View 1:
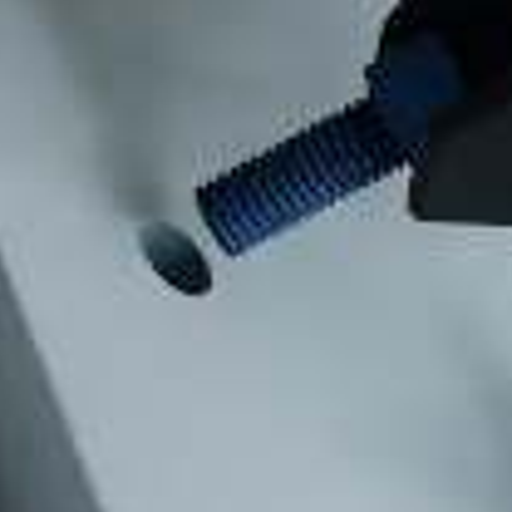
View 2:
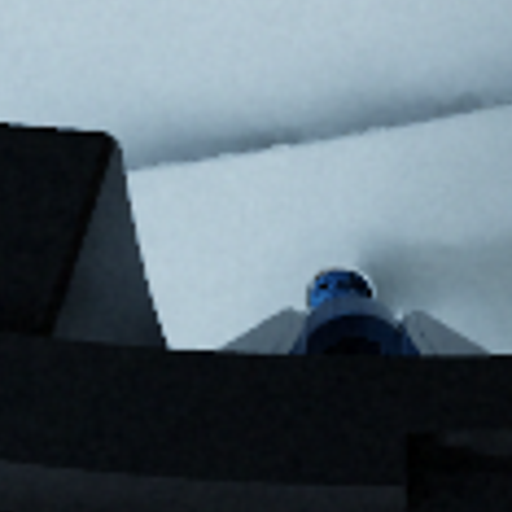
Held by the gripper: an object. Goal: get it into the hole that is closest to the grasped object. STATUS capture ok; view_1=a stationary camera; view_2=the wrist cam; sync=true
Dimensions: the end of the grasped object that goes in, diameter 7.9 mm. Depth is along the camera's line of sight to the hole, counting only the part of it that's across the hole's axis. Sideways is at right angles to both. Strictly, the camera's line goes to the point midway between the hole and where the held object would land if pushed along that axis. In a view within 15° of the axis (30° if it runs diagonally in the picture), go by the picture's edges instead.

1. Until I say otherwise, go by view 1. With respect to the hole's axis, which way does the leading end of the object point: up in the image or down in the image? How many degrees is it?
Up, 11°
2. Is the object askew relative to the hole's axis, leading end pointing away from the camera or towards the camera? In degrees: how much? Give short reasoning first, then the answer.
If it were straight, the object would be seen about 60° from end-on
It's seen about 79° from end-on
Its rear end leans 79 - 60 = 19° away from the camera, so its leading end points towards the camera
Final answer: Towards, 19°
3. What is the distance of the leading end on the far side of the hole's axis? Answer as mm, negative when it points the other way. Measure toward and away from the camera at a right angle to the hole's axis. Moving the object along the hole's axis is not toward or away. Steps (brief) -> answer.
Leading end at (213, 224), hole at (176, 256)
Gap along the axis ≈ 5.5 mm
Pushed straight in, it lands at (177, 254)
Its miss has a component of 1.4 px away from the camera
Scale that way ≈ 5.29 px/mm
Offset = 1.4 / 5.29 = 0.3 mm
Final answer: 0.3
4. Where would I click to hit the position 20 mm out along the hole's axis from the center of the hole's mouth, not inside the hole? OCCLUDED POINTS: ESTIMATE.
(316, 138)
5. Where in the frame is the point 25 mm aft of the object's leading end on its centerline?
(439, 102)
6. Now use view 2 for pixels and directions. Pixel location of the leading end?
(341, 295)
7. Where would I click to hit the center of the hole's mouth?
(340, 297)
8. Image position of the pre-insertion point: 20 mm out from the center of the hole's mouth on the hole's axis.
(336, 285)
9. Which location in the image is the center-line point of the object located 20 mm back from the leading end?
(350, 342)
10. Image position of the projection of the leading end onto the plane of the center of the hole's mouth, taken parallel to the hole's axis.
(342, 298)
